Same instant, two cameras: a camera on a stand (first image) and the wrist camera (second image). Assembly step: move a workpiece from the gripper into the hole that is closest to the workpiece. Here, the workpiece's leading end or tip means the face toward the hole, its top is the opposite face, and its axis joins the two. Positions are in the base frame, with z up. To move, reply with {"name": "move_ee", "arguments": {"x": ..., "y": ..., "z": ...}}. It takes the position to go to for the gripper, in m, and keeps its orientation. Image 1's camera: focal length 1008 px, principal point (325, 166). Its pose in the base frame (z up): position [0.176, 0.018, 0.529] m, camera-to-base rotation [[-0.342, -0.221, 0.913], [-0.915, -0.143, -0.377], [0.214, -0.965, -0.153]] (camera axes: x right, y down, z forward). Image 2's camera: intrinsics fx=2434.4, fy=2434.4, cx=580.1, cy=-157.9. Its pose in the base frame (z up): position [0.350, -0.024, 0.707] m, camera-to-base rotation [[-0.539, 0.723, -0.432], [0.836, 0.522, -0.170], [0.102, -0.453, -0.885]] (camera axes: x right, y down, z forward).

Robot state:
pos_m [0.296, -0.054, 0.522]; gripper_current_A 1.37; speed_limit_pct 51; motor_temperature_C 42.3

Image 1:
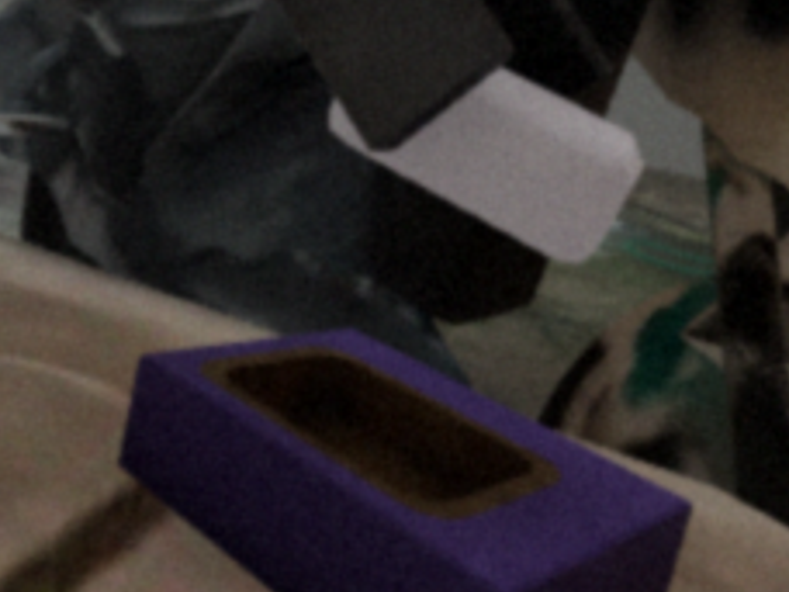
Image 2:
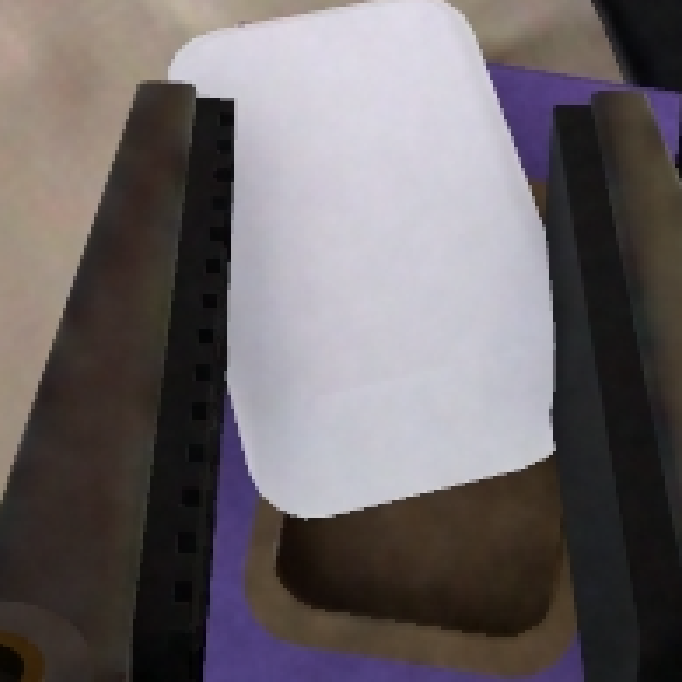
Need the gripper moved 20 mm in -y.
{"name": "move_ee", "arguments": {"x": 0.296, "y": -0.074, "z": 0.522}}
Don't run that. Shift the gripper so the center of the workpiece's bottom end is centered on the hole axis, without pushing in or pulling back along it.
{"name": "move_ee", "arguments": {"x": 0.292, "y": -0.047, "z": 0.522}}
